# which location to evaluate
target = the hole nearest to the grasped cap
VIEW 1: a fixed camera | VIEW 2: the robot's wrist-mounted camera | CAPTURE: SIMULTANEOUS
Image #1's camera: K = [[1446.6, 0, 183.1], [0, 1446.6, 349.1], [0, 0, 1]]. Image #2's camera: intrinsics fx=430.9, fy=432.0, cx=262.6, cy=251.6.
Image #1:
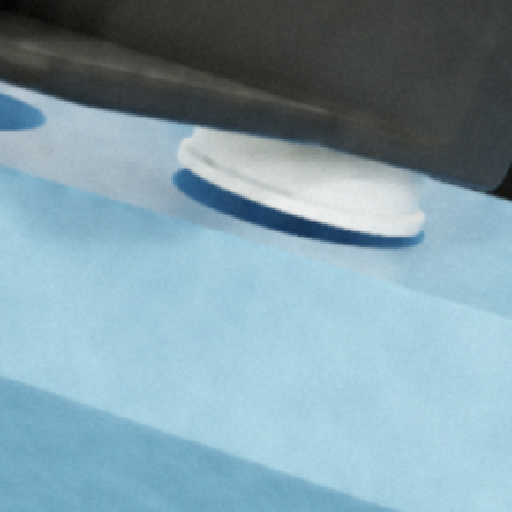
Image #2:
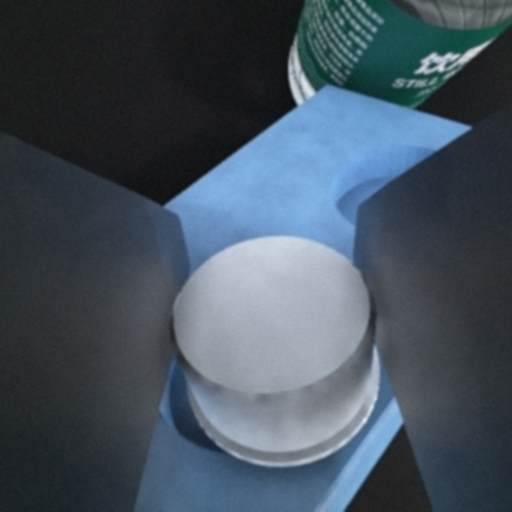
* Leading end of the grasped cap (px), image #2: x=281, y=367
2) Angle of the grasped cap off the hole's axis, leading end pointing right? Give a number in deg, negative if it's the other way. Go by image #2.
-1
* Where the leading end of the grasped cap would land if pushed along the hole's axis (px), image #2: x=283, y=376
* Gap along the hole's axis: 3.7 mm
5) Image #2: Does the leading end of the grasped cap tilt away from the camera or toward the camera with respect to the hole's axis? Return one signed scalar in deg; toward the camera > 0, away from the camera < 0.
4
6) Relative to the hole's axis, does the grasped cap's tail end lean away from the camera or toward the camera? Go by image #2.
Away
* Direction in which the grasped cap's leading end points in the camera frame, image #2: [0.13, 0.71, 0.69]
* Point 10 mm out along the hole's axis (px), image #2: x=233, y=326
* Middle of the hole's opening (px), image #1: x=298, y=205
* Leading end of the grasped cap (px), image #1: x=299, y=191
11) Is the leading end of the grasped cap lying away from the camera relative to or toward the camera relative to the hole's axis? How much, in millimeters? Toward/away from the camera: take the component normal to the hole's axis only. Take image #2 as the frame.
6.4 mm toward
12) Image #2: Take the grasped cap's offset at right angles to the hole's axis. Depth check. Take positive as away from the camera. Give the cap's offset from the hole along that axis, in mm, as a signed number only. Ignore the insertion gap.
-6.4
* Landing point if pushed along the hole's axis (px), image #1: x=292, y=218
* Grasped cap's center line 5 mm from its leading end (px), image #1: x=311, y=153
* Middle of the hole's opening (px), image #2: x=243, y=355
